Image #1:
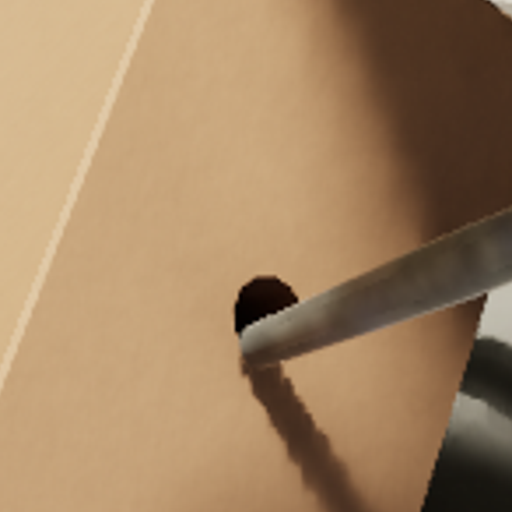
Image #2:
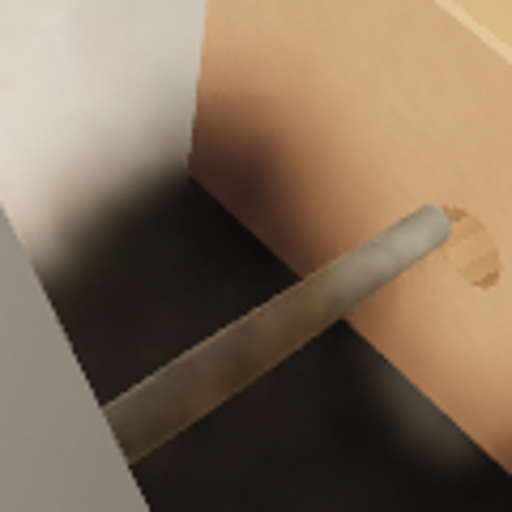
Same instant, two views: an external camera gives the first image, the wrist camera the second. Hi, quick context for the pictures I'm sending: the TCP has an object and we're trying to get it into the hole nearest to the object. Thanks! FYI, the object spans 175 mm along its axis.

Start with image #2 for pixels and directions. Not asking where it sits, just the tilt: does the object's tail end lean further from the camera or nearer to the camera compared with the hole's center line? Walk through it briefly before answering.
If it were straight, the object would be seen about 58° from end-on
It's seen about 53° from end-on
Its tail end leans 58 - 53 = 5° nearer to the camera, so its leading end points further from the camera
Answer: nearer
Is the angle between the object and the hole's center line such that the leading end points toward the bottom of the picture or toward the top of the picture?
up
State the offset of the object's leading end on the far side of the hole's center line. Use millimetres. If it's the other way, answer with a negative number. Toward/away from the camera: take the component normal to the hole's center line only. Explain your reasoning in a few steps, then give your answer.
Image #2: leading end at (434, 223), hole at (470, 248)
Image #1: leading end at (257, 347), hole at (269, 319)
Let g be the gap along the axis, d the offset away from image #2's camera, and s the offset downward in image #2
s ≈ -2.7 mm
In image #2 it looks 1.2 mm out along the axis: 0.84 g + 0.54 d = 1.2
In image #1 it looks 1.6 mm across the axis (down is positive): 0.94 d - 0.34 s = 1.6
Solving: g = 1.0 mm, d = 0.7 mm
Answer: 0.7
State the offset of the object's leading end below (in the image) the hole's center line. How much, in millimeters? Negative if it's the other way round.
-2.7
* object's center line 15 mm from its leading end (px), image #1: (397, 291)
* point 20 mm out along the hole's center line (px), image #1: (461, 277)
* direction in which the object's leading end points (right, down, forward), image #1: [-0.54, 0.32, 0.78]
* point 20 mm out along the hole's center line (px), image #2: (238, 380)
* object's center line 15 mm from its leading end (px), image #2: (278, 328)
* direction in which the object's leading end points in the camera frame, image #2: [0.79, -0.52, 0.33]
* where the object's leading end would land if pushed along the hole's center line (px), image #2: (445, 217)
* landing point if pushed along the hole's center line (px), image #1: (248, 349)
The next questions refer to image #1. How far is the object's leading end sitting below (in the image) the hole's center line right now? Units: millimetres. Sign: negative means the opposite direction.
1.6
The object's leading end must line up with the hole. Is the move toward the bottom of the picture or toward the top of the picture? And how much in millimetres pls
up, 1.6 mm
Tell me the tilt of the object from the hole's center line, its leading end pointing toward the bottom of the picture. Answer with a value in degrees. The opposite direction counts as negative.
6
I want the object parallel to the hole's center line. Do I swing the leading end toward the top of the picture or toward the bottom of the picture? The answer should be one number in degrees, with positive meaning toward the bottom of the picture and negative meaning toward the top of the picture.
-6
